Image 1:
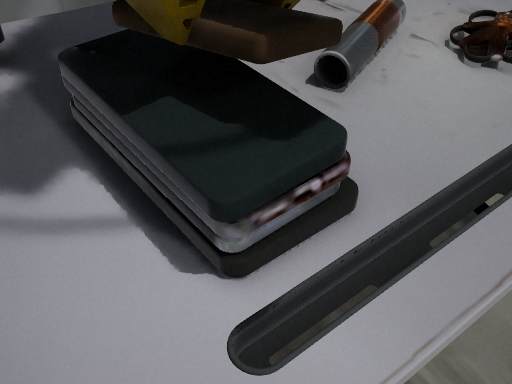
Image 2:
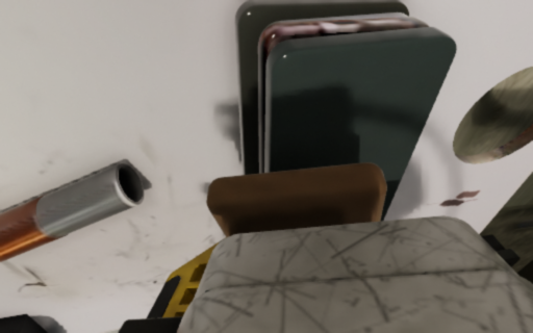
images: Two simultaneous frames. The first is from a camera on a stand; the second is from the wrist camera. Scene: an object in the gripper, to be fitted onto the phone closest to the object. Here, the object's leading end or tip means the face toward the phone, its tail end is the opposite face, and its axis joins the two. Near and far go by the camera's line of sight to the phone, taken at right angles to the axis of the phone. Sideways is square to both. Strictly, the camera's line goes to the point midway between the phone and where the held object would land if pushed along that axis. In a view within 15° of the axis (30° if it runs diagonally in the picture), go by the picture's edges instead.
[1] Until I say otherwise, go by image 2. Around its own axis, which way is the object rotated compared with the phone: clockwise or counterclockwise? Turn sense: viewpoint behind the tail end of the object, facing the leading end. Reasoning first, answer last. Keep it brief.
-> Across its leading end, its midline runs from (239, 234) to (370, 222)
Matched to the phone, that would run from (237, 228) to (367, 229)
So it's rolled about 12° counterclockwise
=> counterclockwise
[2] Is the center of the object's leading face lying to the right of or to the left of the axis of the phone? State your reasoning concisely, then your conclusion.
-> Leading end at (302, 228), phone at (337, 190)
Gap along the axis ≈ 18.7 mm
Pushed straight on, it lands at (292, 199)
Its miss has a component of 45.4 px left
Scale that way ≈ 1.95 px/mm
Offset = 45.4 / 1.95 = 23.3 mm
=> left
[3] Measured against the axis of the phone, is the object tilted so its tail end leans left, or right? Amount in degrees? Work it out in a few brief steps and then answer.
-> Leading end at (302, 228)
10 mm back along its center line: (304, 249)
If it were straight, that would be at (309, 247)
The difference has a component of 5.2 px left
At about 2.23 px/mm, that's 5.2 / 2.23 = 2.3 mm
Its tail end leans asin(2.3 / 10) = 13° that way, so its leading end points right
=> 13° left
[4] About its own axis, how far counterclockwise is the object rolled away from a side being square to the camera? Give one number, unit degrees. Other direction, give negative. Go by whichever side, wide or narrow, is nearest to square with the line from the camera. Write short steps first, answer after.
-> Across its leading end, its midline runs from (239, 234) to (370, 222)
Square to the camera, that would run from (238, 233) to (369, 224)
So it's rolled about 3° counterclockwise
=> 3
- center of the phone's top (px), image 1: (188, 87)
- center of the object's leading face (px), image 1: (225, 35)
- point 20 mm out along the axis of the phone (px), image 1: (184, 49)
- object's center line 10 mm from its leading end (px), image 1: (225, 13)
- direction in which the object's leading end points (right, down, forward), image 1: [-0.06, 0.88, 0.48]
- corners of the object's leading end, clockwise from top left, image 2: (207, 176), (380, 156), (363, 262), (258, 269)
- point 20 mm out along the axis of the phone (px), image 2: (353, 220)
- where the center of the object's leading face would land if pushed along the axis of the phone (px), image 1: (226, 70)
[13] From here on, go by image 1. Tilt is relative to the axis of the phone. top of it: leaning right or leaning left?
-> right
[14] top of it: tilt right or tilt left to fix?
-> left
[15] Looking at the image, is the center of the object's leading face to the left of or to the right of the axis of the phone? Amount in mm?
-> 19.2 mm right
